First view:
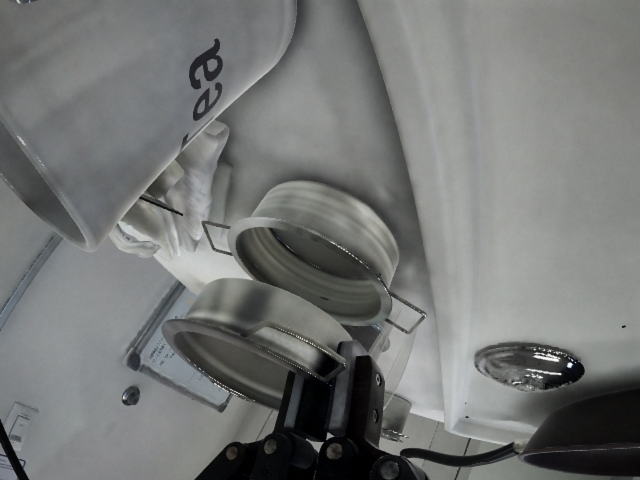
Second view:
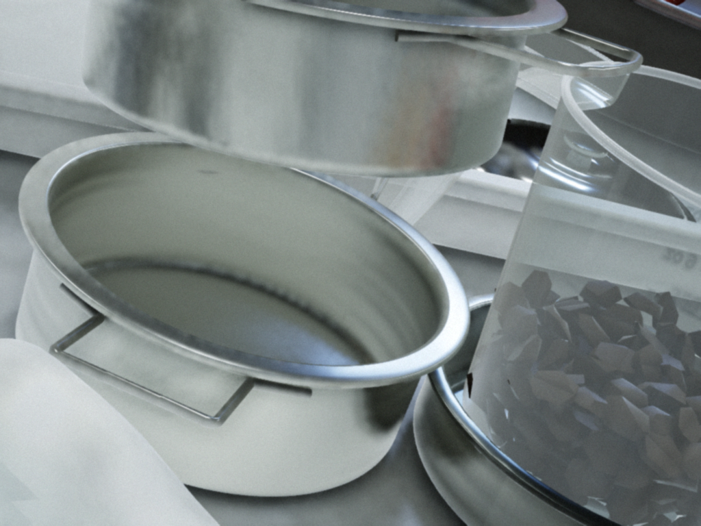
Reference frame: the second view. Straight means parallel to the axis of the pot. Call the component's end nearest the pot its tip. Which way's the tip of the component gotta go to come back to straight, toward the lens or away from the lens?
Away
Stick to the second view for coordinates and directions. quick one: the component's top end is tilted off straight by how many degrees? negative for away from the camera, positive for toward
-6.3°
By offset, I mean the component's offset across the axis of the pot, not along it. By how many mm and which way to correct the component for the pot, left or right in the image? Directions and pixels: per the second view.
1 mm right
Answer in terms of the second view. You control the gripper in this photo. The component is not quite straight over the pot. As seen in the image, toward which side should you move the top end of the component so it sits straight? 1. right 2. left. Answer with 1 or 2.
1
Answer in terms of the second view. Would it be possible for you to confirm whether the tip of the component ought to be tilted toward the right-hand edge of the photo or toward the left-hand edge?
It ought to be tilted toward the left-hand edge.
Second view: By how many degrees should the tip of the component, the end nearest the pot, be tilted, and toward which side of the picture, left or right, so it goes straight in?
8.2° to the left
